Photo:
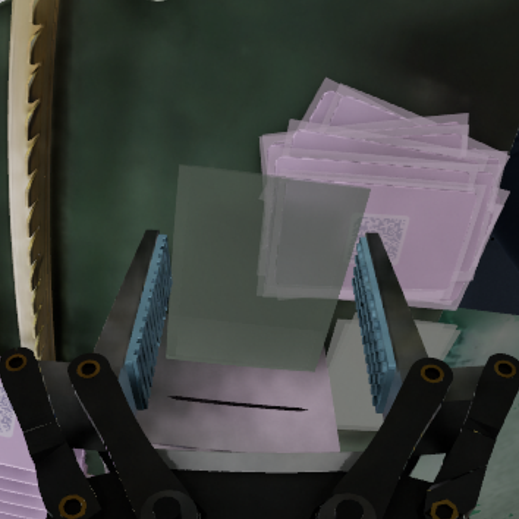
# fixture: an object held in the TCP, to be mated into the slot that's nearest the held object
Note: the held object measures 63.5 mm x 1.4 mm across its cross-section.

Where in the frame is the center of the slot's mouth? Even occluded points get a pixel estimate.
[238, 404]

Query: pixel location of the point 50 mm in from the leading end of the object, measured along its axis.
[258, 275]

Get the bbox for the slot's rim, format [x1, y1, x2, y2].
[167, 396, 308, 411]

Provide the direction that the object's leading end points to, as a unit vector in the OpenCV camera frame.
[-0.15, 0.84, 0.52]

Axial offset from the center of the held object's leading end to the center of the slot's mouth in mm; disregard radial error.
25.0 mm

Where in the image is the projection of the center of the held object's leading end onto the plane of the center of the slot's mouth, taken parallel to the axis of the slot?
[233, 403]

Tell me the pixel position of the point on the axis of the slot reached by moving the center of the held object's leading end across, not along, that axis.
[246, 367]

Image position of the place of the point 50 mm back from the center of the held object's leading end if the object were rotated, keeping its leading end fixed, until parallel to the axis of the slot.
[259, 271]

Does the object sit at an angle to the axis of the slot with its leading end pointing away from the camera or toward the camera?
Away

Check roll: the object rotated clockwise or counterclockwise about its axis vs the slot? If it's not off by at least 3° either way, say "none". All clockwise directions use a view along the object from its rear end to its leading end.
none
